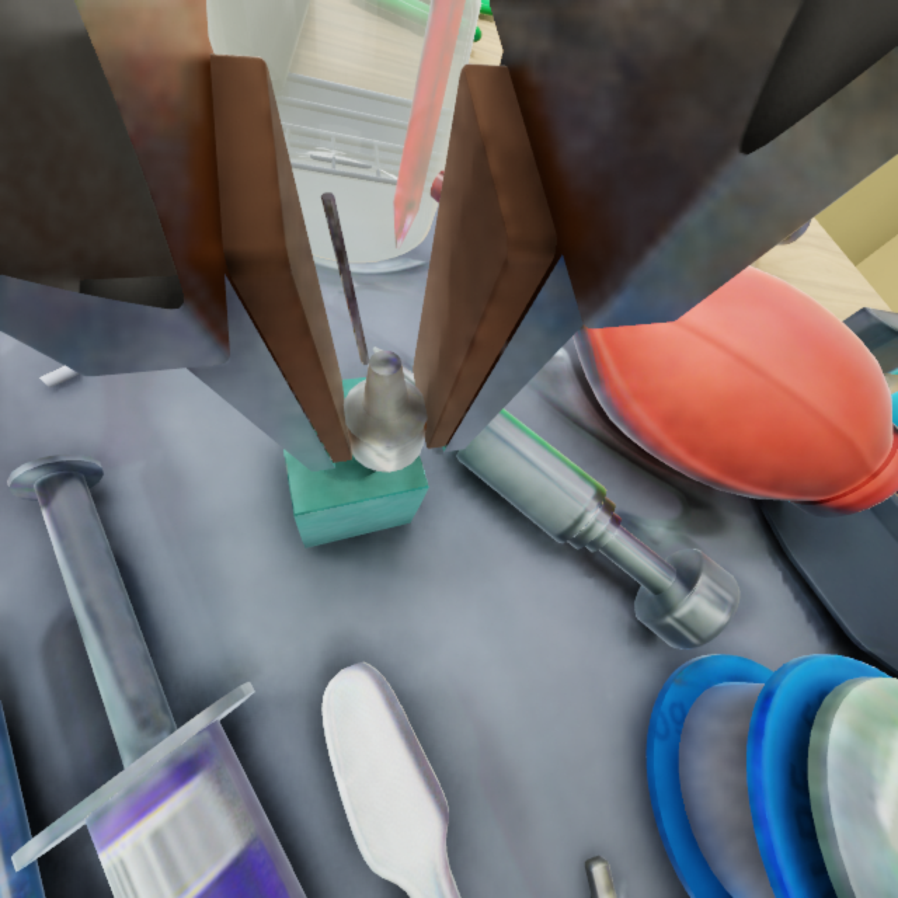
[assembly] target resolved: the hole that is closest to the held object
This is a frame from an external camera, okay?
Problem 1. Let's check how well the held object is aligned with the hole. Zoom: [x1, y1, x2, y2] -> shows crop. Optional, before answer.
[120, 220, 570, 670]
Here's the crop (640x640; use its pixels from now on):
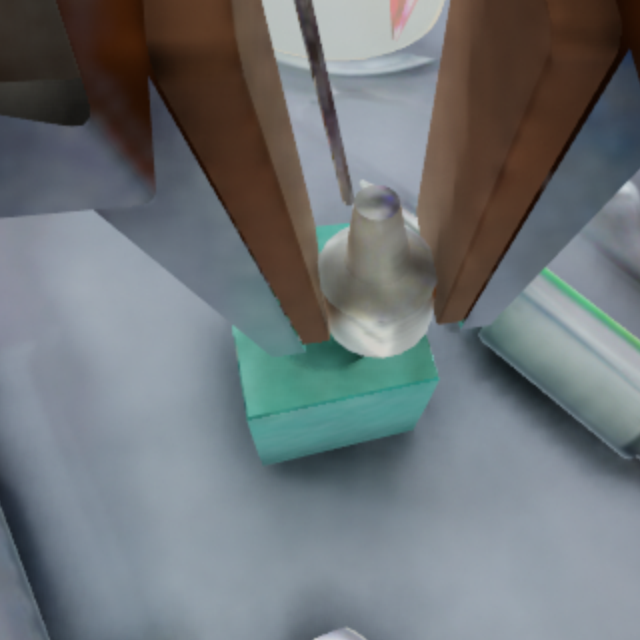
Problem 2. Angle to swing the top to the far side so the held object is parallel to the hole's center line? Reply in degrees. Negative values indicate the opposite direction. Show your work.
If it were straight, the held object would be seen about 29° from end-on
It's seen about 29° from end-on
Its top leans 29 - 29 = 0°
Answer: 0
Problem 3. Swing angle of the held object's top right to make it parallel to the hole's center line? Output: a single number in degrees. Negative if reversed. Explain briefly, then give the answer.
Bottom at (378, 309)
30 mm back along its center line: (376, 112)
If it were straight, that would be at (417, 121)
The difference has a component of 42.0 px left
At about 13.57 px/mm, that's 42.0 / 13.57 = 3.1 mm
Its top leans asin(3.1 / 30) = 6° that way, so its bottom points right
Answer: +6
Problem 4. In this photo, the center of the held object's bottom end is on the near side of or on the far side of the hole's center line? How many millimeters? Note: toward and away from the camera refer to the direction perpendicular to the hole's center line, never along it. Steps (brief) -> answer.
Bottom at (378, 309), hole at (326, 317)
Gap along the axis ≈ 14.6 mm
Pushed straight in, it lands at (368, 357)
Its miss has a component of 34.9 px to the near side
Scale that way ≈ 6.21 px/mm
Offset = 34.9 / 6.21 = 5.6 mm
Answer: 5.6 mm to the near side
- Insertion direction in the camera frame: [-0.24, 0.45, 0.86]
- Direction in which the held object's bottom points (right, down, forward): [-0.13, 0.47, 0.87]
